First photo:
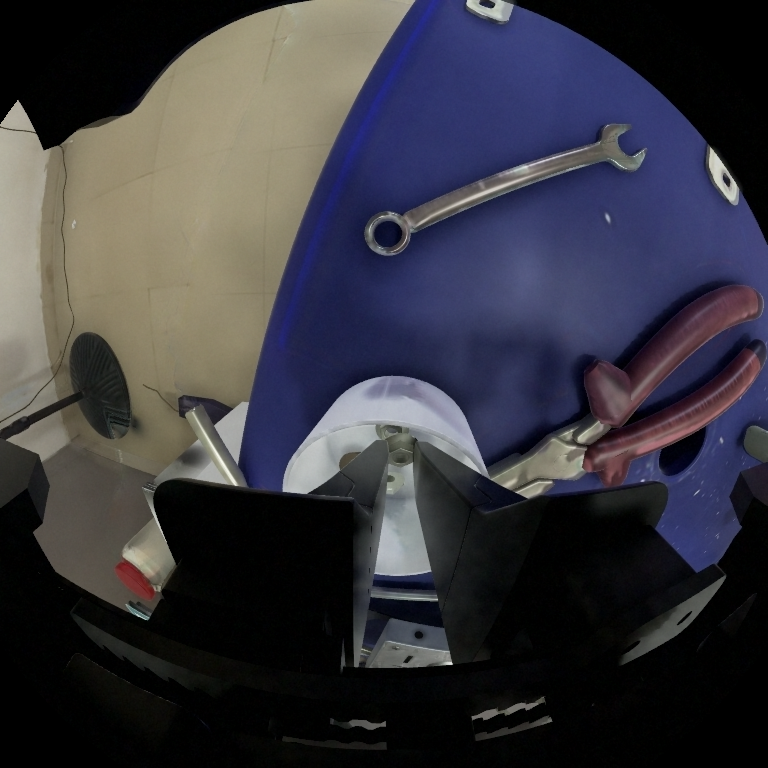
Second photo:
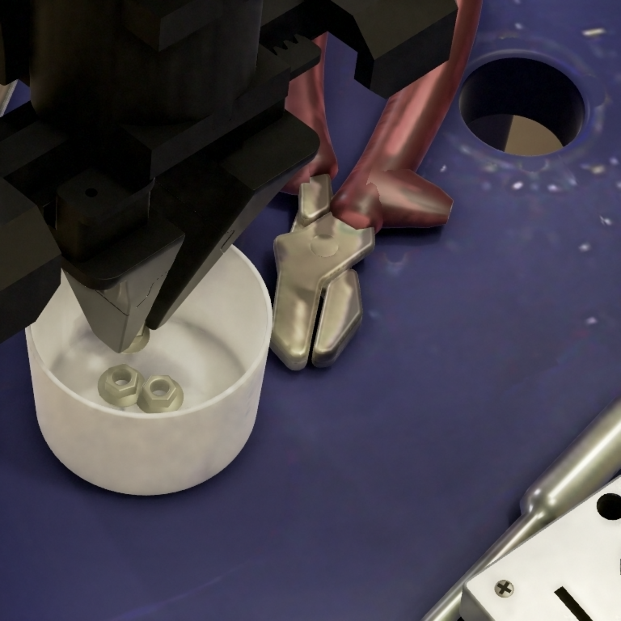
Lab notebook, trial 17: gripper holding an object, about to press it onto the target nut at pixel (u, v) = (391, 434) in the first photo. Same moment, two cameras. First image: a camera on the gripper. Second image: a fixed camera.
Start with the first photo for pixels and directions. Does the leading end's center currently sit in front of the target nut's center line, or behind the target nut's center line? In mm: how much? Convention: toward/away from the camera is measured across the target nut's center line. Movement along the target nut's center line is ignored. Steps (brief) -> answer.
The first photo: leading end at (400, 447), target nut at (391, 434)
The second photo: leading end at (125, 332), target nut at (122, 376)
Let g be the gap along the axis, d the offset away from the first photo's camera, and s the offset to the right in the first photo
s ≈ 3.9 mm
In the first photo it looks 4.1 mm out along the axis: 0.49 g + 0.87 d - 0.03 s = 4.1
In the second photo it looks 12.5 mm out along the axis: 0.55 g - 0.63 d + 0.54 s = 12.5
Solving: g = 14.9 mm, d = -3.5 mm
Answer: 3.5 mm in front

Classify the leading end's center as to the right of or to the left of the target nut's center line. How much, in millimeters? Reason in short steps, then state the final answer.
Leading end at (400, 447), target nut at (391, 434)
Gap along the axis ≈ 14.8 mm
Pushed straight on, it lands at (402, 427)
Its miss has a component of 9.8 px to the right
Scale that way ≈ 2.53 px/mm
Offset = 9.8 / 2.53 = 3.9 mm
Answer: 3.9 mm right

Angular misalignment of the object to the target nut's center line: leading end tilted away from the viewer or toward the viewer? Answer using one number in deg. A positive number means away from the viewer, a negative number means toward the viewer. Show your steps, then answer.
Leading end at (400, 447)
10 mm back along its center line: (401, 468)
If it were straight, that would be at (398, 463)
The difference has a component of 5.2 px away from the viewer
At about 2.49 px/mm, that's 5.2 / 2.49 = 2.1 mm
Its back end leans asin(2.1 / 10) = 12° that way, so its leading end points toward the viewer
Answer: -12

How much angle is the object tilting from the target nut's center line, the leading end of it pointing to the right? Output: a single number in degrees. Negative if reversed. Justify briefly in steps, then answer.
Leading end at (400, 447)
10 mm back along its center line: (401, 468)
If it were straight, that would be at (398, 463)
The difference has a component of 3.9 px to the right
At about 3.06 px/mm, that's 3.9 / 3.06 = 1.3 mm
Its back end leans asin(1.3 / 10) = 7° that way, so its leading end points to the left
Answer: -7
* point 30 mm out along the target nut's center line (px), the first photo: (383, 479)
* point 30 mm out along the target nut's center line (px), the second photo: (123, 317)
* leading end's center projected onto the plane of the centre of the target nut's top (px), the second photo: (124, 361)
